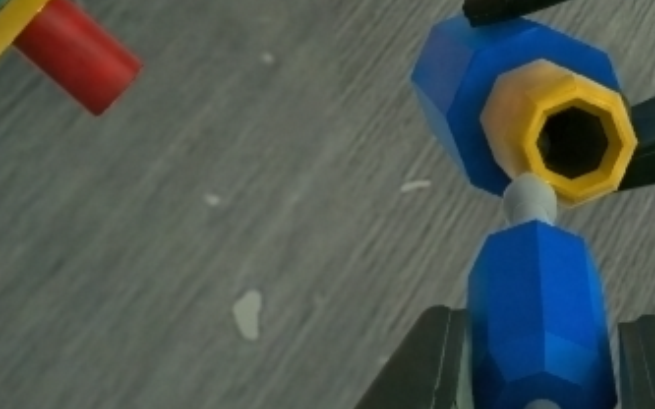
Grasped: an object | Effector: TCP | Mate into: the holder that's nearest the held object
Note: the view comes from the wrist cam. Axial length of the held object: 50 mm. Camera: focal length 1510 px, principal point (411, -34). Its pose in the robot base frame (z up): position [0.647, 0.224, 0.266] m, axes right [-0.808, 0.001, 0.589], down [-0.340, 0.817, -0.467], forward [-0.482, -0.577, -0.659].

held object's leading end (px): (528, 180)
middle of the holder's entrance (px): (575, 144)
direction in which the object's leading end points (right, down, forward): [0.05, -0.28, 0.96]
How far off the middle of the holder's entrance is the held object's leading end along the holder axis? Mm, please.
Unclear when looking along the axis: about 0 to 12 mm. A look from the side would help.
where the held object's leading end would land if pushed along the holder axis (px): (525, 177)
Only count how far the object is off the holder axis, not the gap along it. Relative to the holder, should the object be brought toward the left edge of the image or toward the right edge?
It should be brought toward the right edge.
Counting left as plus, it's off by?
4 mm
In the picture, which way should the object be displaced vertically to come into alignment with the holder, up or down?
Up
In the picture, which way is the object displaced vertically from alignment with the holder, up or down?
Down
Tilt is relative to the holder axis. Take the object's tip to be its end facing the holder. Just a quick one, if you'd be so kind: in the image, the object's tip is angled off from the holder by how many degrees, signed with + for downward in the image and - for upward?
-14°
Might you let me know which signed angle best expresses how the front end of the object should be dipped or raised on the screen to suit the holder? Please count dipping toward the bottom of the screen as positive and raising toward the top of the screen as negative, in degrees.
+14°
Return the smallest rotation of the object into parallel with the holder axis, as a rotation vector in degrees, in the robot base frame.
[14, -5, -4]
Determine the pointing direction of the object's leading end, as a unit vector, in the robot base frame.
[-0.40, -0.78, -0.47]
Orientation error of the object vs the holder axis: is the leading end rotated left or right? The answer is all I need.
right
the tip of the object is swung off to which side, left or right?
right
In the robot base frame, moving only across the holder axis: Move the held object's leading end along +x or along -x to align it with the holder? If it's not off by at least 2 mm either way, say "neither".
-x
